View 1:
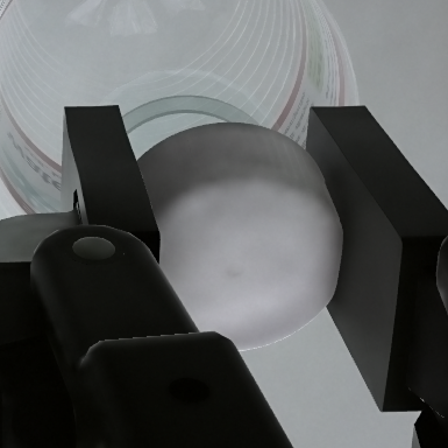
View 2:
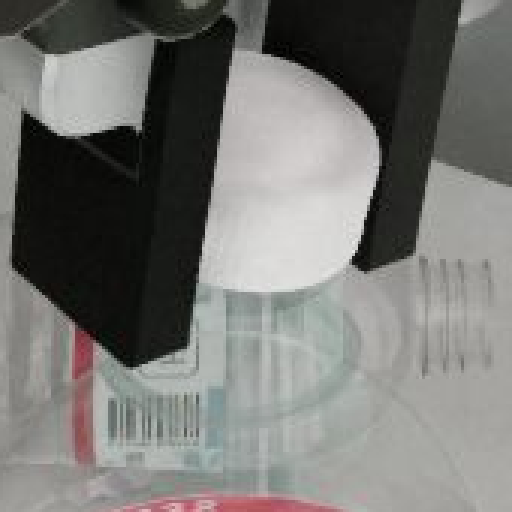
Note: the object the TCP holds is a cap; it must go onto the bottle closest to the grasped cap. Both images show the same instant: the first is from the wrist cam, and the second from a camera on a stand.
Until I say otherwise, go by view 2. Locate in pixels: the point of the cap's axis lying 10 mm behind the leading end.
x=255, y=131

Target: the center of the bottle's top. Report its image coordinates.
x=230, y=341

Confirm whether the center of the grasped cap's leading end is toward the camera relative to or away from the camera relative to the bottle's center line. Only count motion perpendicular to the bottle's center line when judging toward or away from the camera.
Away

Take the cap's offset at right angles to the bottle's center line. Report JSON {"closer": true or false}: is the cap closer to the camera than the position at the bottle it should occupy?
{"closer": false}

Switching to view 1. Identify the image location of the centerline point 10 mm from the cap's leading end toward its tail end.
x=233, y=264

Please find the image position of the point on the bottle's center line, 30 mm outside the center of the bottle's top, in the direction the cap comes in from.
x=210, y=290

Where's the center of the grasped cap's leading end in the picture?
x=219, y=215

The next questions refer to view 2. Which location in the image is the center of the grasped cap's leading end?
x=234, y=205

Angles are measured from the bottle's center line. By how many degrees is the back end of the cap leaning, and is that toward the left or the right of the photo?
11°, toward the right.

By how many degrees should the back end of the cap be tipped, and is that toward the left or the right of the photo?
11°, toward the left.

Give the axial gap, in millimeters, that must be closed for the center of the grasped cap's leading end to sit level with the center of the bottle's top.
15 mm

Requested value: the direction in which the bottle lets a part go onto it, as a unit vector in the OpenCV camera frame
[-0.08, 0.88, 0.46]

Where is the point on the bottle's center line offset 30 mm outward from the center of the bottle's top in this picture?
x=236, y=94

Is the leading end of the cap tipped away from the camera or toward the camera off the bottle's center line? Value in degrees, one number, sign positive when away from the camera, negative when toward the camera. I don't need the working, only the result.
+8

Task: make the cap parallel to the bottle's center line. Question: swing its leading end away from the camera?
No

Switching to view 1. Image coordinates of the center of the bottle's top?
x=185, y=195

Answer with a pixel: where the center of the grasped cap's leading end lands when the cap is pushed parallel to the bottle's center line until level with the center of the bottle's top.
x=206, y=175

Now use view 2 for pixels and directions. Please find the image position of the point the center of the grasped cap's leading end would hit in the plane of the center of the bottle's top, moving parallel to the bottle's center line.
x=232, y=319
